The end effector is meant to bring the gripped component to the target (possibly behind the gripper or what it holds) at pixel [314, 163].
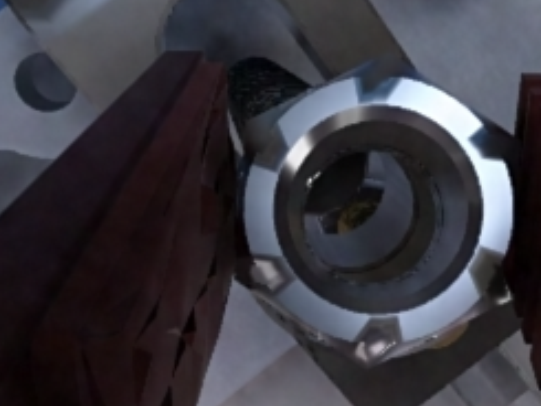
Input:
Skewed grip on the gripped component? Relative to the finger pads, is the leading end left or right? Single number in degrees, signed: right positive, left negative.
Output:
0
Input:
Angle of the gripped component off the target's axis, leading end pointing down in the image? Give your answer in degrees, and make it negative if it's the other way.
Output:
17
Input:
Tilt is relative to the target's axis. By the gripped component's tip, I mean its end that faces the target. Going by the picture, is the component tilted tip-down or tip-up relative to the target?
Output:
tip-down
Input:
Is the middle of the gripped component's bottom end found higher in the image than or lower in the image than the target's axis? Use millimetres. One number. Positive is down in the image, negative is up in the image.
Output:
5.4
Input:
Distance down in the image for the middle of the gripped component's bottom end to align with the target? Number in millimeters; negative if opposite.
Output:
-5.4
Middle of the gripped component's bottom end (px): (370, 216)
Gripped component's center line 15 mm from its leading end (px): (374, 212)
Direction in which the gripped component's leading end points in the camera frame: [0.00, 0.03, 1.00]
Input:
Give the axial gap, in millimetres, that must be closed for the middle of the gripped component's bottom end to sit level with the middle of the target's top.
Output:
Can't tell exactly when looking along the axis: about 1 to 12 mm. A look from the side would settle it.
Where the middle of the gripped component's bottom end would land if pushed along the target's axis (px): (360, 205)
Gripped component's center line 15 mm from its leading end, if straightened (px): (404, 256)
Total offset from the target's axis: 7.7 mm
